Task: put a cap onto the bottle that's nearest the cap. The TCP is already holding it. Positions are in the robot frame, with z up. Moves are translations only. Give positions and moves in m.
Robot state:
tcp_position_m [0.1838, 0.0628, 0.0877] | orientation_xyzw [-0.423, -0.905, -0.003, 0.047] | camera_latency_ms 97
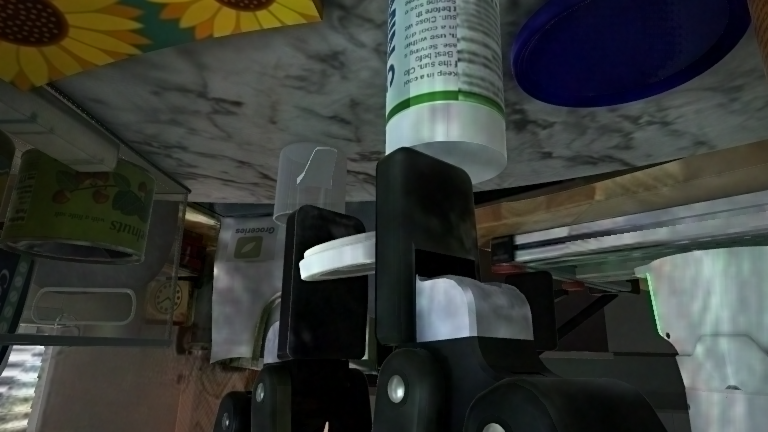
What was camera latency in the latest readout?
97 ms

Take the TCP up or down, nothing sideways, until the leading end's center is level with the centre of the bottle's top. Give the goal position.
[0.1838, 0.0628, 0.0687]
